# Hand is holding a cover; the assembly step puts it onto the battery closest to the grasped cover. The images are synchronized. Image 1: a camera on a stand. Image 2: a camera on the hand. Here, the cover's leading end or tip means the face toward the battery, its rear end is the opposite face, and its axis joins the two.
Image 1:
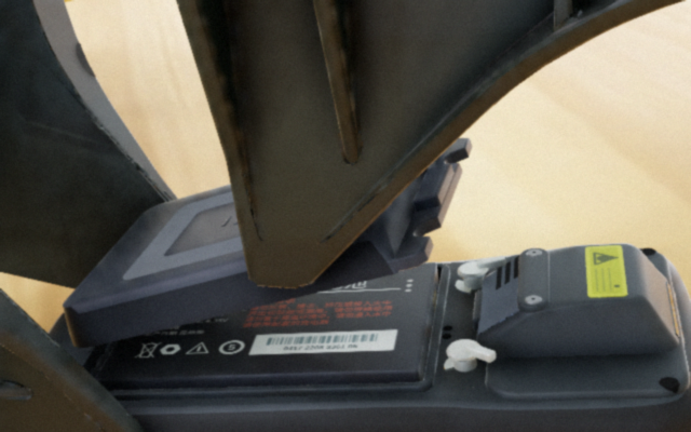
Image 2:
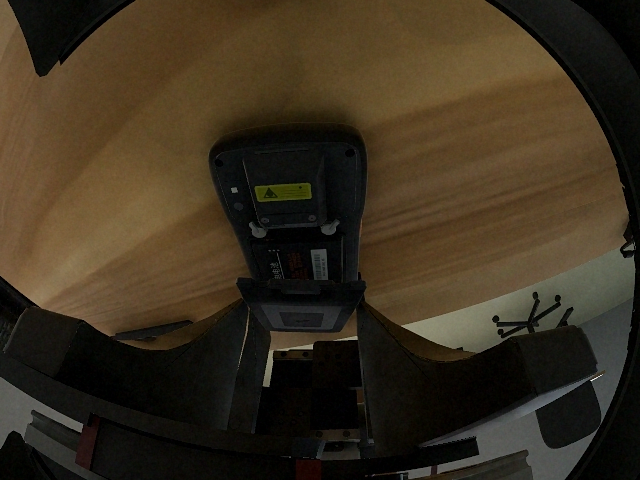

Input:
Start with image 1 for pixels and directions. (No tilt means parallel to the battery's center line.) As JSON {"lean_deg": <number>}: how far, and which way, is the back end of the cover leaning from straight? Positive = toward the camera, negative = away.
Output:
{"lean_deg": -5}
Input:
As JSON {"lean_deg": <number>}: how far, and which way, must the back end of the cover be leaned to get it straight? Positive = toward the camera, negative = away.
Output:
{"lean_deg": 5}
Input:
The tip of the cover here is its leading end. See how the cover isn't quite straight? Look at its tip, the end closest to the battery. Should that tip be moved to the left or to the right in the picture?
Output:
Left
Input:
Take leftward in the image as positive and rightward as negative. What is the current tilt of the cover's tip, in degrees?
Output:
-13°
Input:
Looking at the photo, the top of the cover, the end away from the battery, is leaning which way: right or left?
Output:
left
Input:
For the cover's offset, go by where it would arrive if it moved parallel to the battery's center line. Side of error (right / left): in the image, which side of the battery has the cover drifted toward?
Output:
Right
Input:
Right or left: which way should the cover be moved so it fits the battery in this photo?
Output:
left
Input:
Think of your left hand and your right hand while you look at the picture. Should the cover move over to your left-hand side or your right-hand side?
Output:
It should move over to the left-hand side.
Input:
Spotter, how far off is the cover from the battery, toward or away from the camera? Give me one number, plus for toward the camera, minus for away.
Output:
+1.6 mm
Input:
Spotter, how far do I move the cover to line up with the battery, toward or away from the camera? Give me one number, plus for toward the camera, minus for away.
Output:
-1.6 mm
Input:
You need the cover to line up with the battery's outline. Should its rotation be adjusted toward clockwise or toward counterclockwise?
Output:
It should be adjusted toward counterclockwise.
